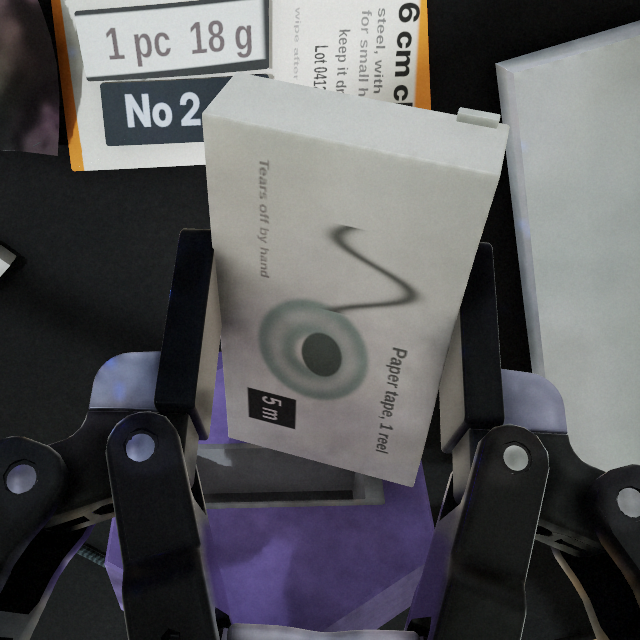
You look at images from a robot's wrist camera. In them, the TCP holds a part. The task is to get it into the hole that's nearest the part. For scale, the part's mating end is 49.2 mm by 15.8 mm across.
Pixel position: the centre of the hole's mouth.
[274, 473]

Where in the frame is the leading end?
[326, 438]

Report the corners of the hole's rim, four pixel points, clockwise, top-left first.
[185, 449], [359, 446], [366, 499], [180, 503]

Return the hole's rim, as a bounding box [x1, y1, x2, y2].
[180, 446, 366, 503]

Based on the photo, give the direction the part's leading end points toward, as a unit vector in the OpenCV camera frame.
[-0.05, 0.69, 0.72]

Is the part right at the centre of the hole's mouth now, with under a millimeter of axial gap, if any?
no

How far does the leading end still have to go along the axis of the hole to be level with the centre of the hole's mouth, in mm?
19.2 mm

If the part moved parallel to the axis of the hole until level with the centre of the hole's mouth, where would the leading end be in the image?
[322, 477]

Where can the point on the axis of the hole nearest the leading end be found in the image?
[274, 434]

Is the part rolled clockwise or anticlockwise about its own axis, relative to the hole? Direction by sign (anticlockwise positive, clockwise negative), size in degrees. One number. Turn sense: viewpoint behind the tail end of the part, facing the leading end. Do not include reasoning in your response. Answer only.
-19

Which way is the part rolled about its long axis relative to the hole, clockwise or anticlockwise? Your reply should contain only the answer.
clockwise

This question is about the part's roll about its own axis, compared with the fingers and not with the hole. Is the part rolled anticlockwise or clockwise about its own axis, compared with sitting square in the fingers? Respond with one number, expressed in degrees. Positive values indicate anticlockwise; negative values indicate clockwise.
-14

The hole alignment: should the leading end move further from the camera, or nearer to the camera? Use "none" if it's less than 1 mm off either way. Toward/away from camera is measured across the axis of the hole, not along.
none

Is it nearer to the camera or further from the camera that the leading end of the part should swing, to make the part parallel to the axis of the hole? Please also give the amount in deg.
nearer, 1°

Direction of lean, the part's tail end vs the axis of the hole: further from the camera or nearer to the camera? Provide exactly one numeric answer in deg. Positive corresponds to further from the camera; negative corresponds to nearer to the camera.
-1

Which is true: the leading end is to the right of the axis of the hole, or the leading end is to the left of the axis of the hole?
right

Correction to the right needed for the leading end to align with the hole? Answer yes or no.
no

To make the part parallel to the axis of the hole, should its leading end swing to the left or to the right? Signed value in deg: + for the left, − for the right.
0
